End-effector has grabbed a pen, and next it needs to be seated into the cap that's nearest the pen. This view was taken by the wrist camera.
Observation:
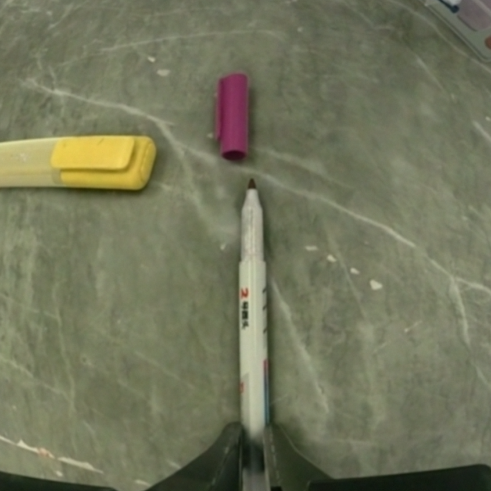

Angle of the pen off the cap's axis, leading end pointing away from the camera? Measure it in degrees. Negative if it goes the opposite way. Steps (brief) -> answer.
If it were straight, the pen would be seen about 67° from end-on
It's seen about 67° from end-on
Its back end leans 67 - 67 = 0°
Answer: 0
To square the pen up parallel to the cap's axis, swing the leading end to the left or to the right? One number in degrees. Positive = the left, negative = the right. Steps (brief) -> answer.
Leading end at (251, 178)
50 mm back along its center line: (252, 301)
If it were straight, that would be at (254, 300)
The difference has a component of 1.6 px to the left
At about 2.62 px/mm, that's 1.6 / 2.62 = 0.6 mm
Its back end leans asin(0.6 / 50) = 1° that way, so its leading end points to the right
Answer: +1
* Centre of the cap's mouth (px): (234, 155)
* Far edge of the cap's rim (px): (234, 160)
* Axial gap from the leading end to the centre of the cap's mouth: 10.8 mm
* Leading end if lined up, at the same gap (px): (234, 178)
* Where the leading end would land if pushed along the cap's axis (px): (251, 154)
